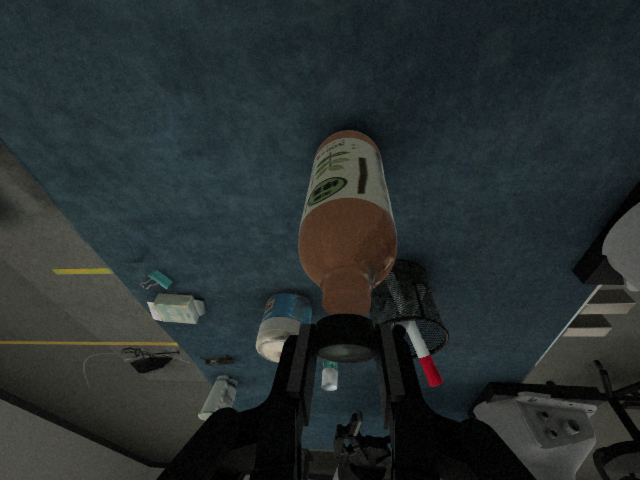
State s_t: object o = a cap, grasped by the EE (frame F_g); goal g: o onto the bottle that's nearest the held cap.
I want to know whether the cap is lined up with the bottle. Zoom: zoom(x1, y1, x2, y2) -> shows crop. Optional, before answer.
zoom(290, 280, 410, 400)
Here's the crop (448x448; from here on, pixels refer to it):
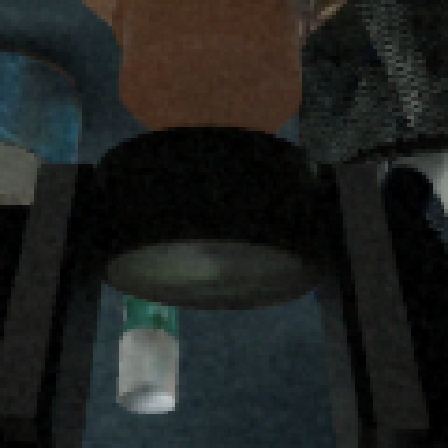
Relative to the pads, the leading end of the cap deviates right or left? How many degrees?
Right, 1°
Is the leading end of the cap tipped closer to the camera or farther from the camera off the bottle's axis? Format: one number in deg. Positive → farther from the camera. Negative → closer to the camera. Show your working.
Leading end at (207, 169)
10 mm back along its center line: (205, 243)
If it were straight, that would be at (206, 237)
The difference has a component of 6.1 px farther from the camera
At about 4.05 px/mm, that's 6.1 / 4.05 = 1.5 mm
Its tail end leans asin(1.5 / 10) = 9° that way, so its leading end points closer to the camera
=> -9
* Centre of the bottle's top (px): (211, 93)
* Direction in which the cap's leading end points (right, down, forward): [0.08, -0.75, 0.66]
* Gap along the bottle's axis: 10.3 mm
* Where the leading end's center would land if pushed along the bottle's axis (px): (207, 105)
